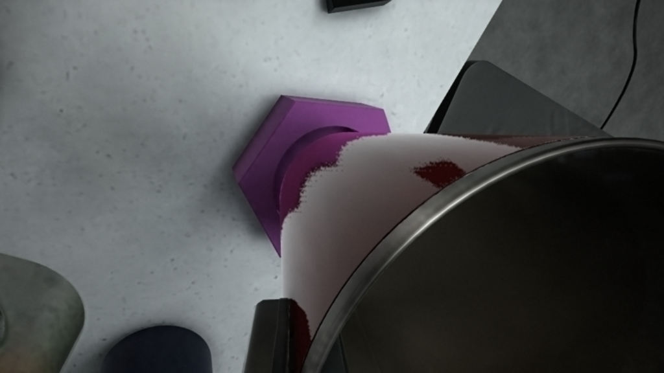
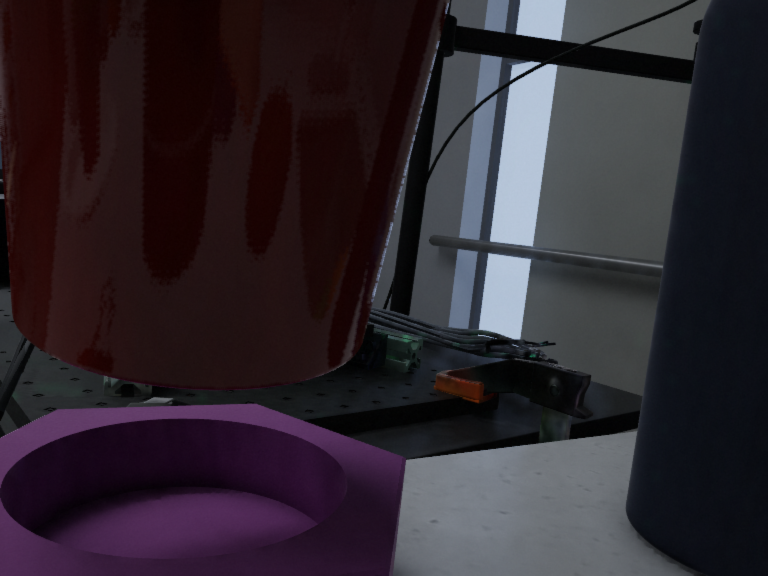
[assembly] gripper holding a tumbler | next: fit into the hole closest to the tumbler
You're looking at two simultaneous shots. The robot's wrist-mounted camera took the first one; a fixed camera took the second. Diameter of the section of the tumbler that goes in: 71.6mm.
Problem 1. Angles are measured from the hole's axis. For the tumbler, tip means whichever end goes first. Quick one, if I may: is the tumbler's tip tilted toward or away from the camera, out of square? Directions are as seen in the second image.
Away
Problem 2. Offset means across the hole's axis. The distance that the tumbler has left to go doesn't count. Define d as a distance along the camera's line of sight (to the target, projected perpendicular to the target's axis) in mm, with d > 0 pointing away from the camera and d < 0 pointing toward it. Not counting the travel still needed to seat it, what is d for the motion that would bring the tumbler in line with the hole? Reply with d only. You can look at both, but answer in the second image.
8.2
